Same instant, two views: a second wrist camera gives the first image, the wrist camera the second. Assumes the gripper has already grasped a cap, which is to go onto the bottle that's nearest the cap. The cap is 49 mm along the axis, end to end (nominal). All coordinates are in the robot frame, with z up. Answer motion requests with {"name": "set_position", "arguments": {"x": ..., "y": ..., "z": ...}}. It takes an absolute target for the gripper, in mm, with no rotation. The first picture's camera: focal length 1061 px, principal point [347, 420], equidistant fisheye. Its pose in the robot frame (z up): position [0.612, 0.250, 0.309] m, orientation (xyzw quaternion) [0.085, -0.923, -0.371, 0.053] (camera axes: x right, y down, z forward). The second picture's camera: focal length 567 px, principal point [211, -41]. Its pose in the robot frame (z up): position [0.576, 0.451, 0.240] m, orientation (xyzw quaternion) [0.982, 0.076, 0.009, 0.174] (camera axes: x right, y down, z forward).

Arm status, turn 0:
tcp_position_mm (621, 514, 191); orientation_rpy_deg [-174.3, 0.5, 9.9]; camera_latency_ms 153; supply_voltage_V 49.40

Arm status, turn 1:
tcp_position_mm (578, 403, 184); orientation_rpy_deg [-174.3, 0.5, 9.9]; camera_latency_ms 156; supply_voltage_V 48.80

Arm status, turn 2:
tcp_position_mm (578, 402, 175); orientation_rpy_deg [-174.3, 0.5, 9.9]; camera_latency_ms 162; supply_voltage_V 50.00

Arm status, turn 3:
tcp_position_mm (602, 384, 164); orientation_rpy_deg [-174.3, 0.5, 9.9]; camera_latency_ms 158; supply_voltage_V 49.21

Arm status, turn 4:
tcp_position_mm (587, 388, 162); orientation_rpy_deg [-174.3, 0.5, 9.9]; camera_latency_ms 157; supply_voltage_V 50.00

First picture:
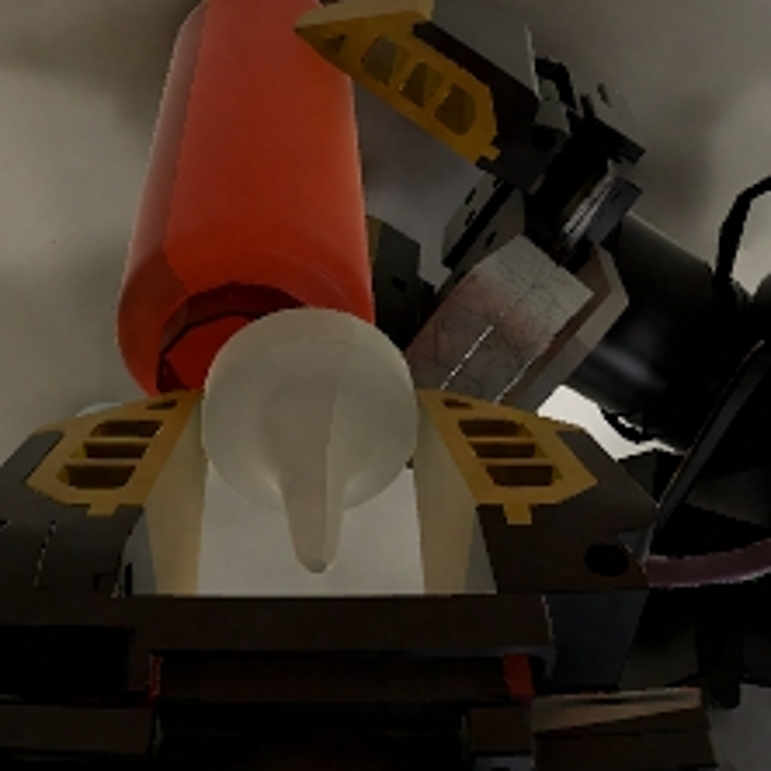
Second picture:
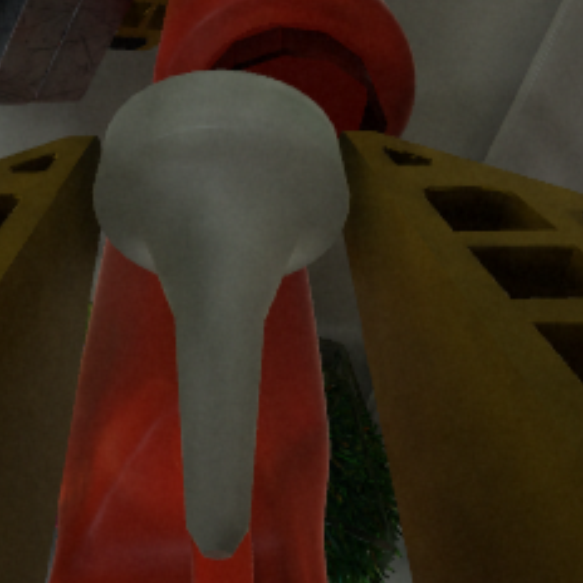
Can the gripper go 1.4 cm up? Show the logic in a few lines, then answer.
Now at (587, 388, 162)
Move by (0, 0, 14)
x: 587 + 0 = 587
y: 388 + 0 = 388
z: 162 + 14 = 176
So: {"name": "set_position", "arguments": {"x": 587, "y": 388, "z": 176}}

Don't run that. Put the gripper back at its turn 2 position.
{"name": "set_position", "arguments": {"x": 578, "y": 402, "z": 175}}

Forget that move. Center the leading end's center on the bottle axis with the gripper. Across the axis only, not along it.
{"name": "set_position", "arguments": {"x": 600, "y": 390, "z": 162}}
